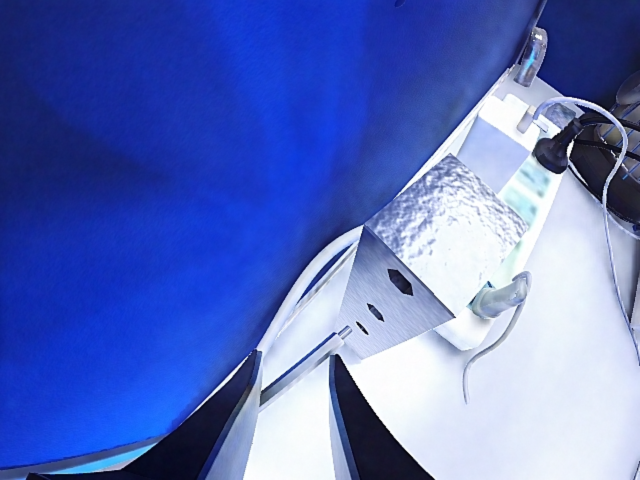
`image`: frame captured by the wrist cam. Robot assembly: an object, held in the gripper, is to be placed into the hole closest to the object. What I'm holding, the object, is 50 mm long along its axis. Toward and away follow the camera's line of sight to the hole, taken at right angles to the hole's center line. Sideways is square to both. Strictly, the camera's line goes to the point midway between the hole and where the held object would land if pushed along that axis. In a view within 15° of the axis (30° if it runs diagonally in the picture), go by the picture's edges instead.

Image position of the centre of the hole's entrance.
(375,312)
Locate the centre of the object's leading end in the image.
(350,328)
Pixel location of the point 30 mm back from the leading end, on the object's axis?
(282,384)
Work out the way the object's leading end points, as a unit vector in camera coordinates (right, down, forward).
[0.76, -0.59, 0.29]
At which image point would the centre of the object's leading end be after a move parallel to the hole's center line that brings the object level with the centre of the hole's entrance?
(372,307)
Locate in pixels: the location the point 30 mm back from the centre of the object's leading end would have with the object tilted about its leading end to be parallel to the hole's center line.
(283,384)
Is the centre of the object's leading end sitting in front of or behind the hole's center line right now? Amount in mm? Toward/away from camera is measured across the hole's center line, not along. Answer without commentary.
in front, 2.0 mm
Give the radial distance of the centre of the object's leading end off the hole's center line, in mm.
2.8 mm
